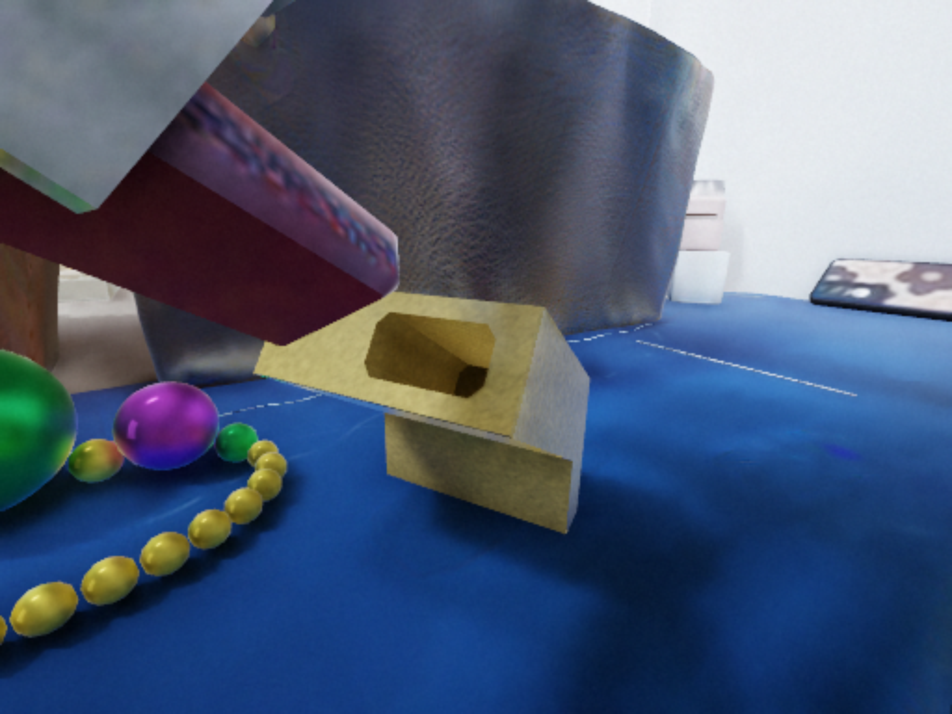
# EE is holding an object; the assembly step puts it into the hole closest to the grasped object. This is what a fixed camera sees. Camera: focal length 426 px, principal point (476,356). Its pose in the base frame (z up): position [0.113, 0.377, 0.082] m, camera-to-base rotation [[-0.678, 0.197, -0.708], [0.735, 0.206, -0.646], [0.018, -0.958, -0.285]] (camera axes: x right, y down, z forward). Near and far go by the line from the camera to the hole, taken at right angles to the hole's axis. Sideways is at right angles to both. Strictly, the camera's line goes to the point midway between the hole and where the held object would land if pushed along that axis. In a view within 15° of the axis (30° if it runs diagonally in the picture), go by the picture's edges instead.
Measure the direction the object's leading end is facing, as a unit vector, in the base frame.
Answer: [-0.86, -0.07, -0.51]
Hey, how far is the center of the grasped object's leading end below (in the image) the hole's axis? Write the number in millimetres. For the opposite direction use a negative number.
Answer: -0.6
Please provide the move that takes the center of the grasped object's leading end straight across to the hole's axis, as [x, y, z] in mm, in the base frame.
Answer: [0.3, -0.1, -0.5]
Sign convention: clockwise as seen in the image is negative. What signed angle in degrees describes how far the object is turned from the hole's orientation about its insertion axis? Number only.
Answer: 25
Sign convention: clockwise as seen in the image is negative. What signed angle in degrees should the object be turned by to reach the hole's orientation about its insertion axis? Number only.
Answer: -25
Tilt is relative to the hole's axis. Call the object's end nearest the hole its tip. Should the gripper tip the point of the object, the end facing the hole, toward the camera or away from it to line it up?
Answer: Away from it
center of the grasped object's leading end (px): (343,297)
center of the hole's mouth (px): (425,351)
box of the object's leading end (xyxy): [288, 236, 407, 352]
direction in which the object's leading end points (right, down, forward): [0.52, 0.31, 0.79]
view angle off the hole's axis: 35°
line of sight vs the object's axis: 56°
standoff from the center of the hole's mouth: 23.7 mm
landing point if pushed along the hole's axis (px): (427,348)
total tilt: 9°
